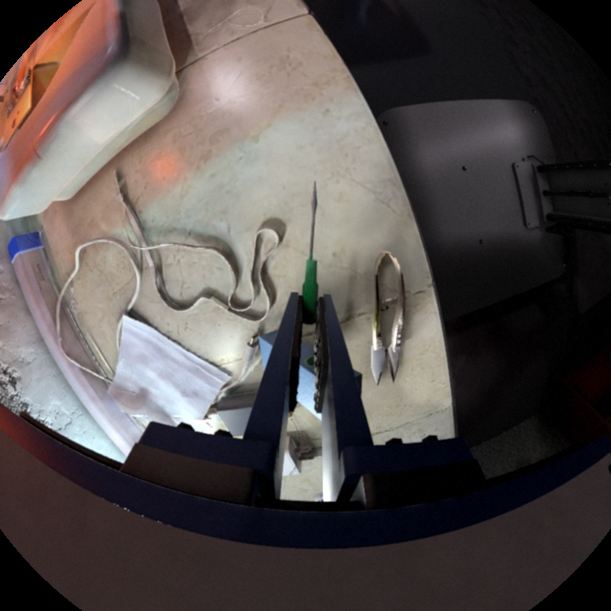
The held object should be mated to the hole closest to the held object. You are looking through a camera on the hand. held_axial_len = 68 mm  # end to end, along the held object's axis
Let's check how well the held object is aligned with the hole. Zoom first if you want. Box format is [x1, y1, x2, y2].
[230, 280, 370, 420]
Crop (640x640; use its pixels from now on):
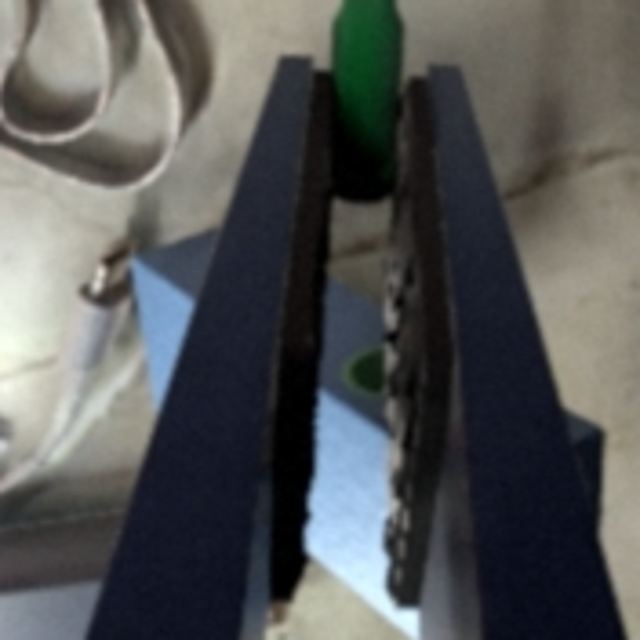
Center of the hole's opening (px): (395, 370)
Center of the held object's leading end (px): (360, 195)
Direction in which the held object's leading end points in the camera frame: [-0.04, 0.95, 0.31]
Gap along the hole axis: 26 mm
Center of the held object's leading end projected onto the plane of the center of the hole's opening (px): (374, 396)
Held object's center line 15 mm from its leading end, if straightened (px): (350, 63)

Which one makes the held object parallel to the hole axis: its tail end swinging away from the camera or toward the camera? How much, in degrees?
Toward, 1°

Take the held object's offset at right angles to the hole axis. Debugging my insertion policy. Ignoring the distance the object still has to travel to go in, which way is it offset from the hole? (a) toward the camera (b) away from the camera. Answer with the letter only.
a

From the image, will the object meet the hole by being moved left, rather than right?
No
